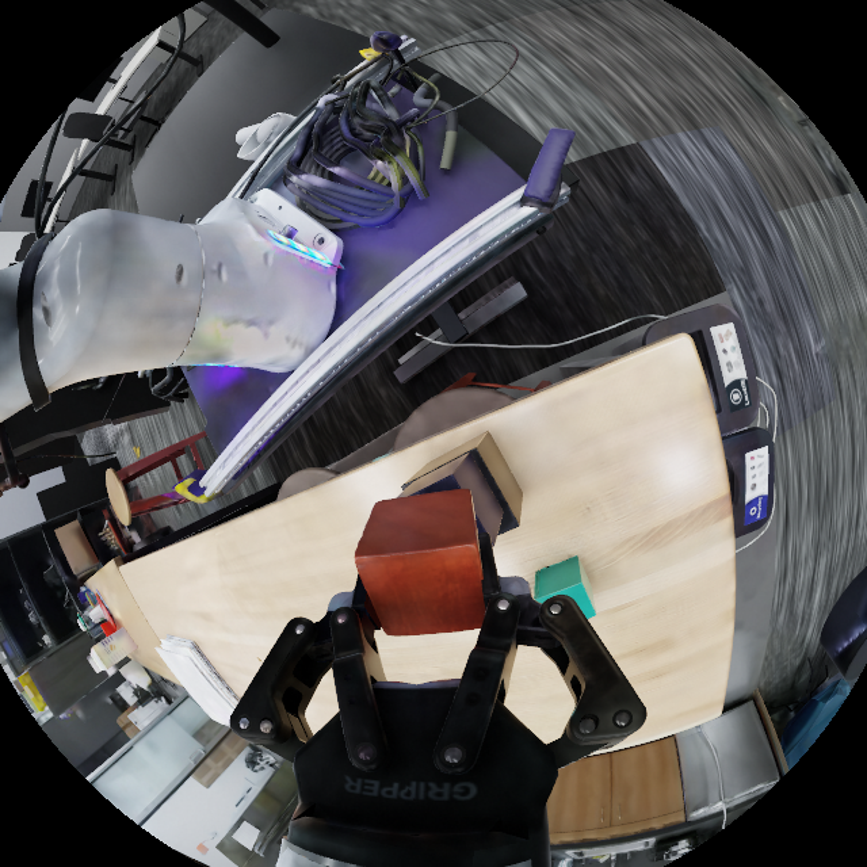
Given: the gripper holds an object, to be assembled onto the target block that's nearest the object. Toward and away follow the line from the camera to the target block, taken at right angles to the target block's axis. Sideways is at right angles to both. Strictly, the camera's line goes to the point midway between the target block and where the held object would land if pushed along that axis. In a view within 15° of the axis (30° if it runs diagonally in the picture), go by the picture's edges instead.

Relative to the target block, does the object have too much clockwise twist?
Yes.

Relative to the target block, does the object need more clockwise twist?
No.

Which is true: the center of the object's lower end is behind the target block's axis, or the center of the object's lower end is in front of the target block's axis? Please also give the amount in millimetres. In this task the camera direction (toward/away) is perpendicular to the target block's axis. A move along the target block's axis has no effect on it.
In front, 3.1 mm

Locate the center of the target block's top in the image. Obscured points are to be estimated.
(438, 527)

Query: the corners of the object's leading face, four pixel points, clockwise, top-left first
(375, 500), (470, 485), (482, 563), (398, 573)

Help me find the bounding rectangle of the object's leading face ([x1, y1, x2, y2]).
[375, 485, 482, 573]

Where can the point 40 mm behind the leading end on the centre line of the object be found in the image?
(426, 583)

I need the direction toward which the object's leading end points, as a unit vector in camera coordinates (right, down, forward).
[0.04, -0.29, 0.95]

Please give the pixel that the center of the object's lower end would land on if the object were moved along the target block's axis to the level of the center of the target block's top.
(438, 522)

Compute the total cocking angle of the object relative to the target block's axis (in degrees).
15°
